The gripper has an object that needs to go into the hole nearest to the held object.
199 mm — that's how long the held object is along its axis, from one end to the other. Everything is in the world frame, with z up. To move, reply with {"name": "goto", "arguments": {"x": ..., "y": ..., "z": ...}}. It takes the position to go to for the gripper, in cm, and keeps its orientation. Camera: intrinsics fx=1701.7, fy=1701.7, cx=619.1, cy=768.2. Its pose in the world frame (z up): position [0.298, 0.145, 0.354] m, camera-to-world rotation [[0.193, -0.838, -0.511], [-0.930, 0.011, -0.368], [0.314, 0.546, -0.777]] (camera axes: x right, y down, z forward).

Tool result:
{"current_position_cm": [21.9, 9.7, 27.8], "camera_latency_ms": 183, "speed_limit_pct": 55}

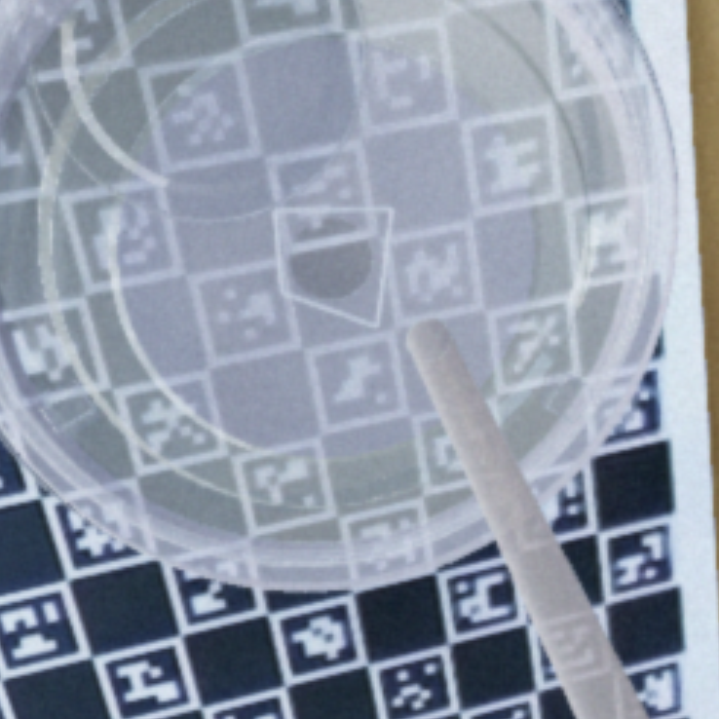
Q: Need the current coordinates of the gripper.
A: [21.9, 9.7, 27.8]
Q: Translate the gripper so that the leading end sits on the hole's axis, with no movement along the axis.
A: {"name": "goto", "arguments": {"x": 22.4, "y": 10.6, "z": 27.8}}
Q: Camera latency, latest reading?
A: 183 ms
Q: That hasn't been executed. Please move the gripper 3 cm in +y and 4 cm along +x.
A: {"name": "goto", "arguments": {"x": 25.9, "y": 12.7, "z": 27.8}}
